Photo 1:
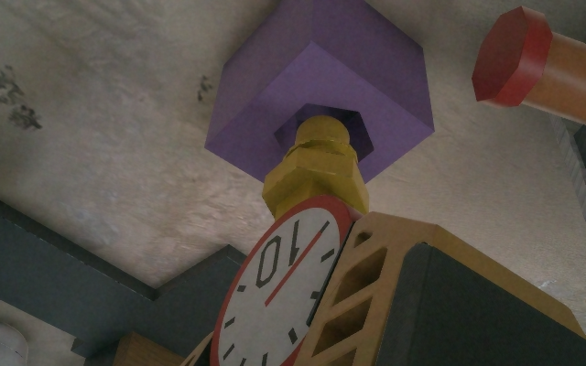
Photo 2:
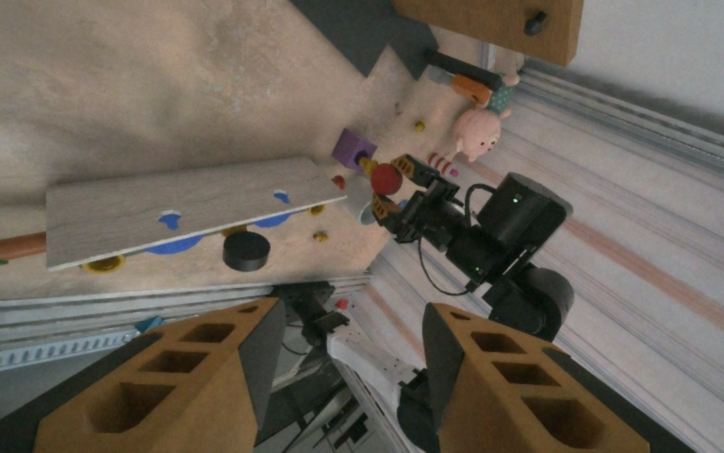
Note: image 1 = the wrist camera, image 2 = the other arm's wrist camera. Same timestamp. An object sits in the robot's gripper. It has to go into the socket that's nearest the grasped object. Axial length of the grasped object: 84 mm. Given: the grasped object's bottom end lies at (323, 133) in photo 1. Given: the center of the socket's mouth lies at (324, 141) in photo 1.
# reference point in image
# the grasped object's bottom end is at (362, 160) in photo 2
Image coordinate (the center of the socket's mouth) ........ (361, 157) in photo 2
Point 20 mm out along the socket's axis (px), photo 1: (322, 190)
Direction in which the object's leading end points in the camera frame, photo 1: [0.10, -0.69, 0.72]
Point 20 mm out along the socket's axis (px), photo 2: (368, 163)
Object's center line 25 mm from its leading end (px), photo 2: (371, 168)
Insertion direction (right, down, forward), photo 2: [-0.60, -0.62, 0.50]
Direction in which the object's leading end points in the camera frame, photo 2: [-0.64, -0.61, 0.47]
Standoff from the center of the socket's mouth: 2.0 mm
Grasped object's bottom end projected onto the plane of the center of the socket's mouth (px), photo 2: (361, 159)
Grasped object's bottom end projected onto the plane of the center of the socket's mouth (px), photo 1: (323, 128)
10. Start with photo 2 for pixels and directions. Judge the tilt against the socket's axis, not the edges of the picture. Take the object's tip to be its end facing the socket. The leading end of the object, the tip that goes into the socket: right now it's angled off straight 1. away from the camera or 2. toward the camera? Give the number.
2
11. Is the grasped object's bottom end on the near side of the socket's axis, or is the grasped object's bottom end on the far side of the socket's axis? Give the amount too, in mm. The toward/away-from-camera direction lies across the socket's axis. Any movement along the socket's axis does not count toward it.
4.2 mm to the far side
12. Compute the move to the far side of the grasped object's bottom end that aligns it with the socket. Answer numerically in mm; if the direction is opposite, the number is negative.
-4.2
